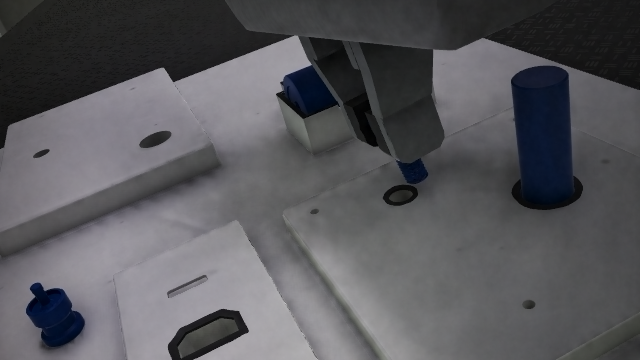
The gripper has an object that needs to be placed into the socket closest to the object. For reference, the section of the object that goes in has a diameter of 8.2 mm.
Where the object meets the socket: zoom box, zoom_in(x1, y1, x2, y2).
zoom_in(360, 110, 480, 230)
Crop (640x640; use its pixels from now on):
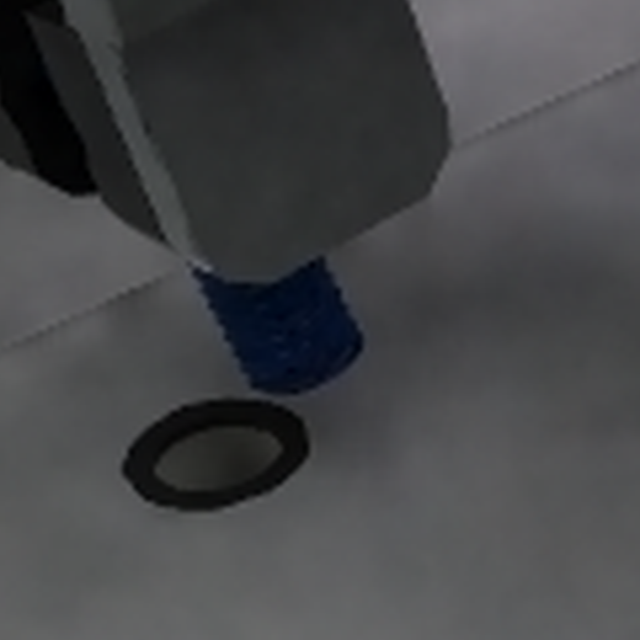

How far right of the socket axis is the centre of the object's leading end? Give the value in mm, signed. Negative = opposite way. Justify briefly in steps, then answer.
Leading end at (307, 364), socket at (216, 452)
Gap along the axis ≈ 3.6 mm
Pushed straight in, it lands at (316, 408)
Its miss has a component of 107.1 px right
Scale that way ≈ 14.95 px/mm
Offset = 107.1 / 14.95 = 7.2 mm
Final answer: +7.2

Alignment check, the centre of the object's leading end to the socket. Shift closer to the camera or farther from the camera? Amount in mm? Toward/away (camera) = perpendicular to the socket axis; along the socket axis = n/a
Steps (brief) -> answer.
Leading end at (307, 364), socket at (216, 452)
Gap along the axis ≈ 3.6 mm
Pushed straight in, it lands at (316, 408)
Its miss has a component of 23.0 px farther from the camera
Scale that way ≈ 8.14 px/mm
Offset = 23.0 / 8.14 = 2.8 mm
Final answer: 2.8 mm closer

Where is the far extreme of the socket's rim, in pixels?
(209, 417)

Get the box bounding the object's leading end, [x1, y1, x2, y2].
[250, 328, 364, 400]

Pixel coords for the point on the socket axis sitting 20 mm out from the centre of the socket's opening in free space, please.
(159, 198)

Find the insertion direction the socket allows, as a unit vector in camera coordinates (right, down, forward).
[0.25, 0.83, 0.50]

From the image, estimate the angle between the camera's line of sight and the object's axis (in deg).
64
